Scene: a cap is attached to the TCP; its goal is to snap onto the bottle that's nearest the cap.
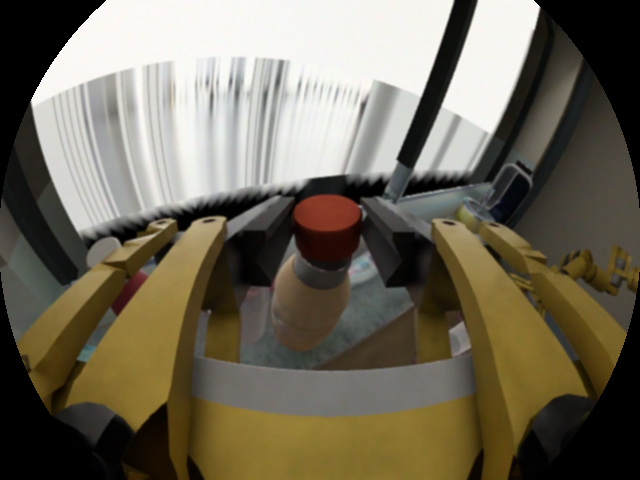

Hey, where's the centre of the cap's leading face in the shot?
(327, 238)

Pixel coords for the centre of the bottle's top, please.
(325, 249)

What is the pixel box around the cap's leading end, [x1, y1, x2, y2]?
[294, 219, 360, 261]

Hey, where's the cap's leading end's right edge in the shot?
(360, 242)

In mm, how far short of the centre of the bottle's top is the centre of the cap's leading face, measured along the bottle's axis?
6 mm

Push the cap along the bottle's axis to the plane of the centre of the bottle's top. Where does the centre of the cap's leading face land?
(325, 245)

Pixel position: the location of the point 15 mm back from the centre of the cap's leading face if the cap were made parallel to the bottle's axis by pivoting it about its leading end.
(333, 219)

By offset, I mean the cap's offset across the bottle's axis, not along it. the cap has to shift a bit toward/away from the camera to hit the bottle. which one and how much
toward, 4 mm

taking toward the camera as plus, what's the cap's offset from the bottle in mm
-4 mm

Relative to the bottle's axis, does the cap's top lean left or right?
Left

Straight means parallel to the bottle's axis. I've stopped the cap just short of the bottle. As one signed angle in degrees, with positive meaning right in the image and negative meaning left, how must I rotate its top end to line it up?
15°

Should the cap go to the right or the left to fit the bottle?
It should go to the right.

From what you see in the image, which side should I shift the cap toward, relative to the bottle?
The right

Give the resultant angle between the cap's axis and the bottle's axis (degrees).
15
